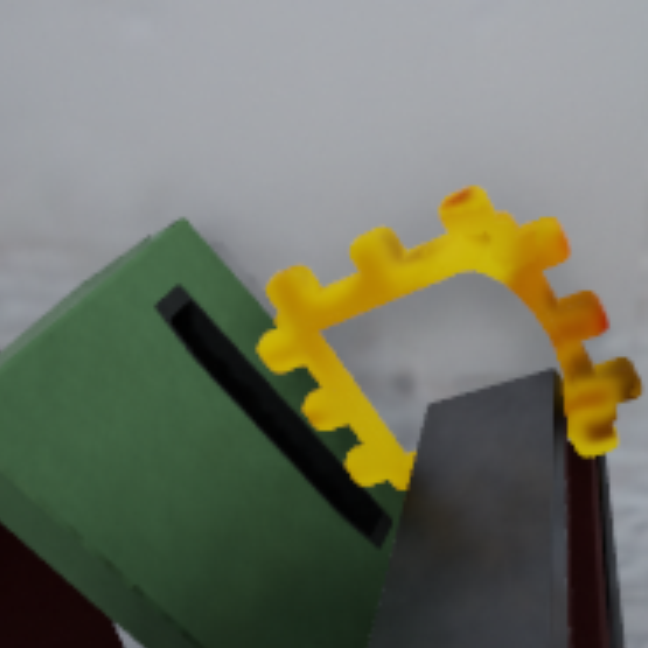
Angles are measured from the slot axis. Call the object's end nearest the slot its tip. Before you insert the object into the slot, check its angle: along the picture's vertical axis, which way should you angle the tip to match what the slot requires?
Up

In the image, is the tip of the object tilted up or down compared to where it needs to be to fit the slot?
down

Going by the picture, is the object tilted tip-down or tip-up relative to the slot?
tip-down

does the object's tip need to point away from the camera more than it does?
yes

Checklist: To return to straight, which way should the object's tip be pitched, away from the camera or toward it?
The tip should be pitched 18.1° away from the camera.

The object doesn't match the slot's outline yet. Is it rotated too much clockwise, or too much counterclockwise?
It's rotated too much counterclockwise.
